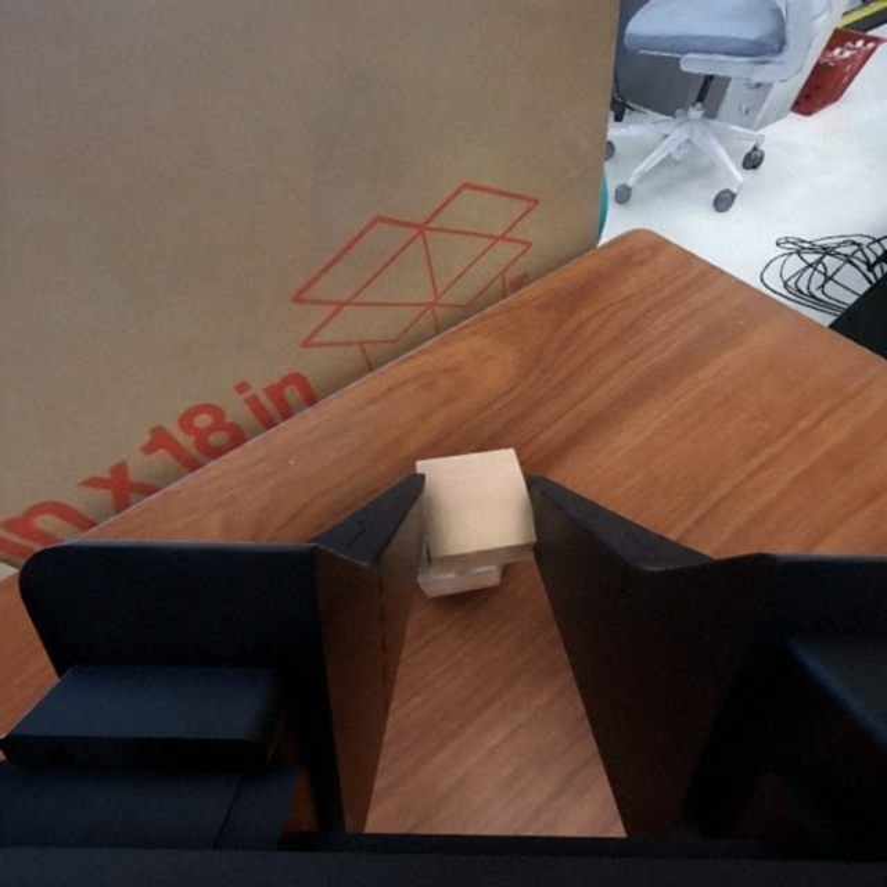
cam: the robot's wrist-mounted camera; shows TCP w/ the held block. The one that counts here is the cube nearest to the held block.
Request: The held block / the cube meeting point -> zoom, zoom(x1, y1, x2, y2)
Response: zoom(360, 390, 600, 630)
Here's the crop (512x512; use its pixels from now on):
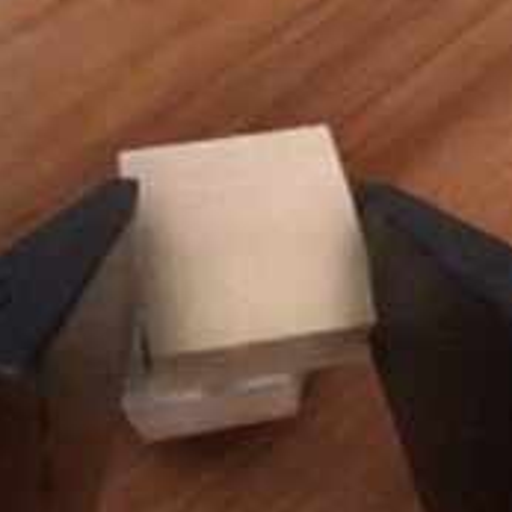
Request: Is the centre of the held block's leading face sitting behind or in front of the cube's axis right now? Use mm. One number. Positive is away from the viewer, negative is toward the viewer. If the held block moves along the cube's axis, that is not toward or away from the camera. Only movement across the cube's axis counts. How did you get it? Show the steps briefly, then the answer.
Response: Leading end at [237, 279], cube at [198, 305]
Gap along the axis ≈ 19.3 mm
Pushed straight on, it lands at [237, 318]
Its miss has a component of 16.2 px toward the viewer
Scale that way ≈ 6.09 px/mm
Offset = 16.2 / 6.09 = 2.7 mm
So: -2.7
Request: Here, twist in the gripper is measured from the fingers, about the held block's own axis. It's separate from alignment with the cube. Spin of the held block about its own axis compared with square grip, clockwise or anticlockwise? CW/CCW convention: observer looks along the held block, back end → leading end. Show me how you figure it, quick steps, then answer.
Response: Across its leading end, its midline runs from [134, 294] to [337, 263]
Square in the fingers, that would run from [133, 276] to [340, 281]
So it's rolled about 10° anticlockwise
So: anticlockwise
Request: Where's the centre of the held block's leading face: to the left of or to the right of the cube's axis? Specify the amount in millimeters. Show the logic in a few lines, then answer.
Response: Leading end at [237, 279], cube at [198, 305]
Gap along the axis ≈ 19.3 mm
Pushed straight on, it lands at [237, 318]
Its miss has a component of 38.0 px to the right
Scale that way ≈ 6.22 px/mm
Offset = 38.0 / 6.22 = 6.1 mm
So: 6.1 mm right
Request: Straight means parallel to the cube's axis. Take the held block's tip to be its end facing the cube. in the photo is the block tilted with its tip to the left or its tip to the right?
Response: left
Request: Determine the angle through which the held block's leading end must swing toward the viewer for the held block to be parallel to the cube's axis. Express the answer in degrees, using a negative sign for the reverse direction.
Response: -3
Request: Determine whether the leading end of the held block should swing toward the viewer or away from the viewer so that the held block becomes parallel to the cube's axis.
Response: away
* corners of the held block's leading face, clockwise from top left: [121, 204], [311, 178], [365, 361], [149, 397]
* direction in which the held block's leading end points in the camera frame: [-0.02, 0.55, 0.83]
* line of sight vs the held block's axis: 23°
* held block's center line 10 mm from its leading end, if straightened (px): [236, 253]
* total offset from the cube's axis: 6.7 mm
